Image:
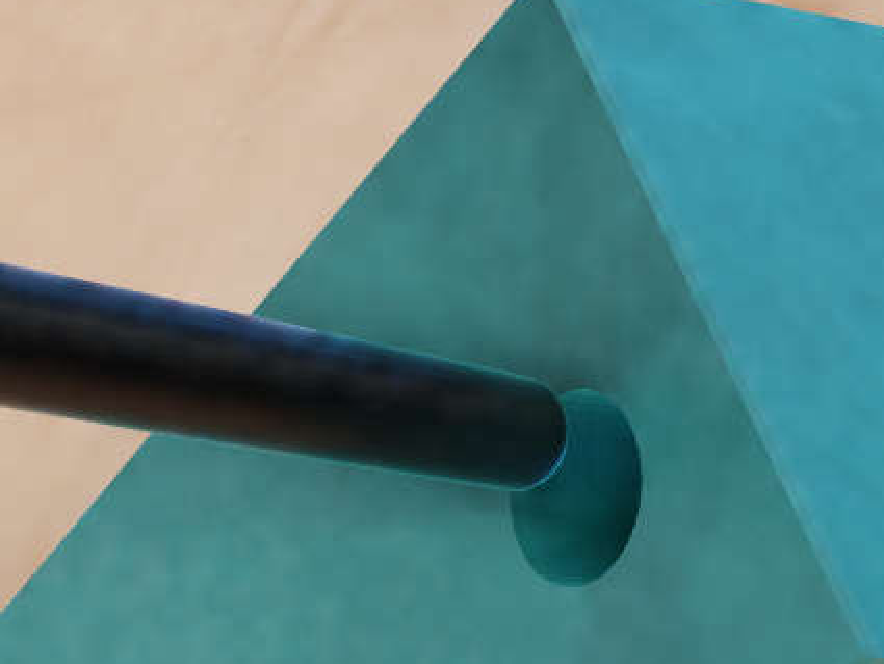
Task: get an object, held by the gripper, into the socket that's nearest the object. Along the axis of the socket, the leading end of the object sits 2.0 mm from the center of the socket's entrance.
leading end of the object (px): [542, 438]
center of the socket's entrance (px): [575, 488]
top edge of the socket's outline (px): [585, 389]
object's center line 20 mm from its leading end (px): [274, 387]
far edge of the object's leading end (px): [504, 434]
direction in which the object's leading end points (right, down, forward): [0.74, 0.15, 0.65]
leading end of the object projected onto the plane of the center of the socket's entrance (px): [568, 441]
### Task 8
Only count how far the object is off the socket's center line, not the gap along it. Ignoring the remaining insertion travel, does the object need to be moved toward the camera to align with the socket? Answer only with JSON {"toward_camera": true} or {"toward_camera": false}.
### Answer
{"toward_camera": true}
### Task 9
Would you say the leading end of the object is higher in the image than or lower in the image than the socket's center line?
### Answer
higher
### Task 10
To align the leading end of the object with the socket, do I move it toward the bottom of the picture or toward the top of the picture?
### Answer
down
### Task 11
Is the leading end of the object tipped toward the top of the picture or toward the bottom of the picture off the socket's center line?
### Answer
down
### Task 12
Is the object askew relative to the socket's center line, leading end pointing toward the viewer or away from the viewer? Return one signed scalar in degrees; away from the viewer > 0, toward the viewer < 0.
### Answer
2
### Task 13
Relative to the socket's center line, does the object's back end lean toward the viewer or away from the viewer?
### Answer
toward
